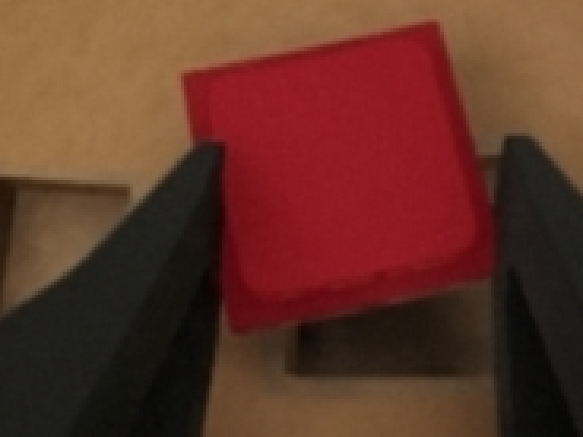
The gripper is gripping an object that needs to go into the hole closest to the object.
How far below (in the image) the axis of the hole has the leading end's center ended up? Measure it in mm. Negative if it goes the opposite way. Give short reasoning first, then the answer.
Leading end at x=339, y=187, hole at x=403, y=265
Gap along the axis ≈ 26.1 mm
Pushed straight in, it lands at x=364, y=228
Its miss has a component of 38.8 px up in the image
Scale that way ≈ 6.51 px/mm
Offset = 38.8 / 6.51 = 6.0 mm
So: -6.0
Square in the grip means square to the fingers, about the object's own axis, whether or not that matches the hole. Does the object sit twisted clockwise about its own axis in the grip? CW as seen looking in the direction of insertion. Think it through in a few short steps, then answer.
Across its leading end, its midline runs from x=212, y=212 to x=464, y=157
Square in the fingers, that would run from x=211, y=178 to x=469, y=191
So it's rolled about 16° counterclockwise
So: no
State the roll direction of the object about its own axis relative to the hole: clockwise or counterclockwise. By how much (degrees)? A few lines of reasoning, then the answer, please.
Across its leading end, its midline runs from x=212, y=212 to x=464, y=157
Matched to the hole, that would run from x=211, y=182 to x=469, y=187
So it's rolled about 14° counterclockwise
So: counterclockwise, 14°
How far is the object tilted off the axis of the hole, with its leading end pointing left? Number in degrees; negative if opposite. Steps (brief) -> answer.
Leading end at x=339, y=187
10 mm back along its center line: x=339, y=171
If it were straight, that would be at x=327, y=166
The difference has a component of 11.4 px right
At about 8.72 px/mm, that's 11.4 / 8.72 = 1.3 mm
Its tail end leans asin(1.3 / 10) = 7° that way, so its leading end points left
So: 7
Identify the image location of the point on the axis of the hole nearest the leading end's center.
x=386, y=232
